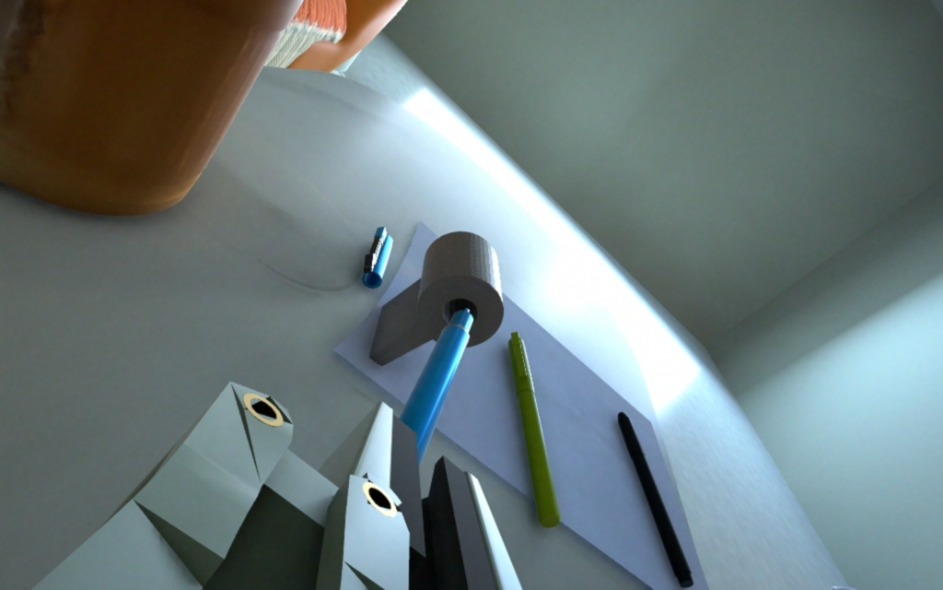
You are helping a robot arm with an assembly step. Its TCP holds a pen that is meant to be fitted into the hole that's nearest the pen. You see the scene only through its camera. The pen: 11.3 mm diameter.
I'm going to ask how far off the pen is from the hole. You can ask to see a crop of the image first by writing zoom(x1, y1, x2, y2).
zoom(380, 250, 530, 400)
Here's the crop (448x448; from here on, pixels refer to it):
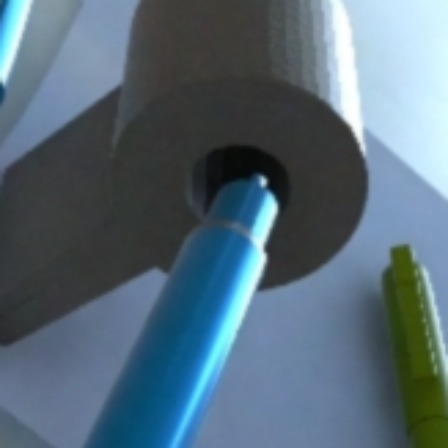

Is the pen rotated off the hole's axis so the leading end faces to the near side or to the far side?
Far side

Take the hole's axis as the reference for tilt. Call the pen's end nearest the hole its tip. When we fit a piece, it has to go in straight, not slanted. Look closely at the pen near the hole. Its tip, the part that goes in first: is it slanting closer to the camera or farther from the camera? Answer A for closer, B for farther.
B

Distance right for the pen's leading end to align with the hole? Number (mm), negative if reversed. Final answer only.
-3.1

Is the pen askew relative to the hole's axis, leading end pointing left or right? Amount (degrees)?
12 degrees right

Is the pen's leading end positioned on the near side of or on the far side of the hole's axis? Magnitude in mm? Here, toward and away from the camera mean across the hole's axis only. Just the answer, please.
9.2 mm to the near side

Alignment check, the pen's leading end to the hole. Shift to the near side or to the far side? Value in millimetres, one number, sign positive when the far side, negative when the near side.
9.2
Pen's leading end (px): (259, 179)
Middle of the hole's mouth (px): (238, 189)
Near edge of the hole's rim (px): (238, 144)
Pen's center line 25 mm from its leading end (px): (221, 263)
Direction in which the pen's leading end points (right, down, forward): [0.19, -0.42, 0.89]
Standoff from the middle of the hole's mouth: 11.2 mm
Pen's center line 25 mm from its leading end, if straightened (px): (259, 281)
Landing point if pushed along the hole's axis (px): (258, 139)
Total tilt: 13 degrees
